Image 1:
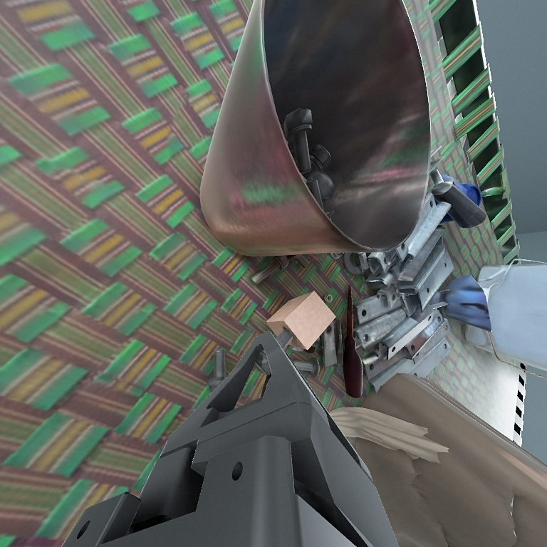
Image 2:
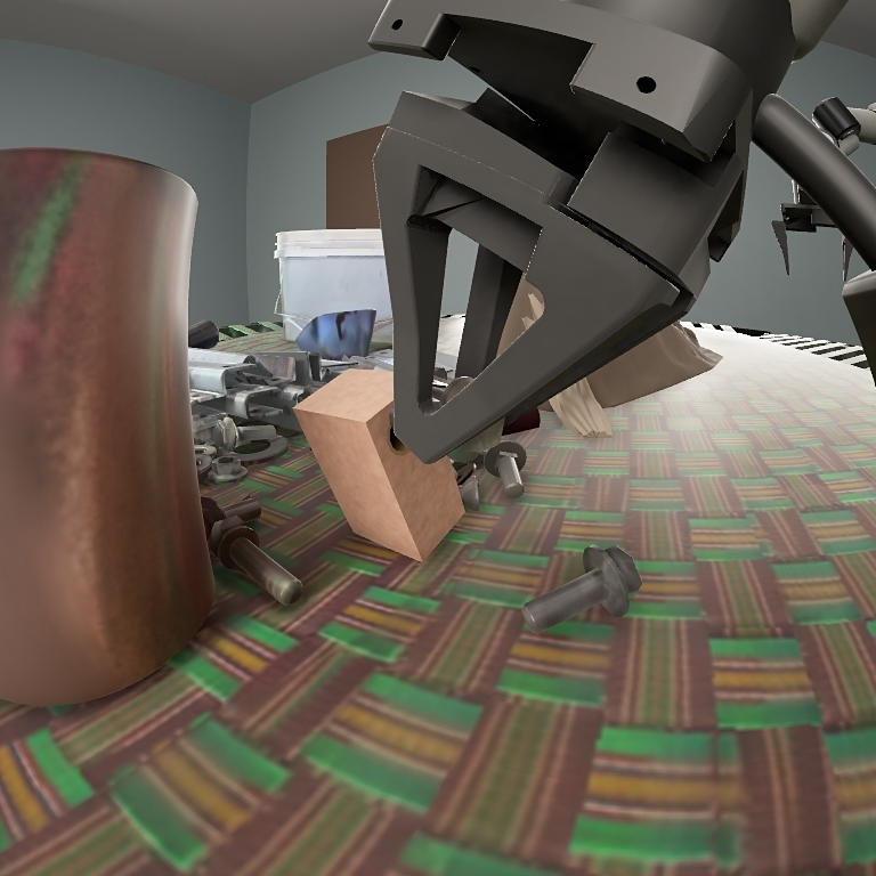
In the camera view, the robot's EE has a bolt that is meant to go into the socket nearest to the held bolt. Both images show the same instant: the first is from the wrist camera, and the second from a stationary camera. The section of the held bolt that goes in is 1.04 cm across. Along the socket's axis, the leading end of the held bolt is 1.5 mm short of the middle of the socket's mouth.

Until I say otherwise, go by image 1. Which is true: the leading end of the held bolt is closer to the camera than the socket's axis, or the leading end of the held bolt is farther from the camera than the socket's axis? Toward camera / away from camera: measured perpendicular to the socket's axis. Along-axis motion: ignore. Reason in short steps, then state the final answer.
Image 1: leading end at (289, 332), socket at (288, 332)
Image 2: leading end at (397, 416), socket at (403, 432)
Let g be the gap along the axis, d the offset away from image 1's camera, and s the offset to the right in image 1
s ≈ 0.9 mm
In image 1 it looks -0.4 mm out along the axis: 0.97 g + 0.24 d = -0.4
In image 2 it looks -4.8 mm across the axis (down is positive): 0.54 d - 0.84 s = -4.8
Solving: g = 1.4 mm, d = -7.5 mm
=> Closer
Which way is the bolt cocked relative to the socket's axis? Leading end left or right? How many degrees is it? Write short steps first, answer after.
Leading end at (289, 332)
30 mm back along its center line: (265, 361)
If it were straight, that would be at (263, 359)
The difference has a component of 2.4 px right
At about 1.34 px/mm, that's 2.4 / 1.34 = 1.8 mm
Its tail end leans asin(1.8 / 30) = 3° that way, so its leading end points left
=> 3° left
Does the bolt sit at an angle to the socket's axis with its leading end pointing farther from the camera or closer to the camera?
Farther
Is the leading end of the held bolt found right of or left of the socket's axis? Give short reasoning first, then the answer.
Leading end at (289, 332), socket at (288, 332)
Gap along the axis ≈ 1.5 mm
Pushed straight in, it lands at (290, 331)
Its miss has a component of 1.0 px right
Scale that way ≈ 1.17 px/mm
Offset = 1.0 / 1.17 = 0.9 mm
=> Right
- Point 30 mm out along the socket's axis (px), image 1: (263, 357)
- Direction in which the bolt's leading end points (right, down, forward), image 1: [0.67, -0.57, 0.48]
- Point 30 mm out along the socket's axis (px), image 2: (476, 447)
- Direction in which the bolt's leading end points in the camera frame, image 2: [-0.78, -0.06, 0.63]
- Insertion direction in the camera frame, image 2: [-0.78, -0.15, 0.61]
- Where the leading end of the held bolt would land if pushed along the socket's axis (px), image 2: (394, 416)
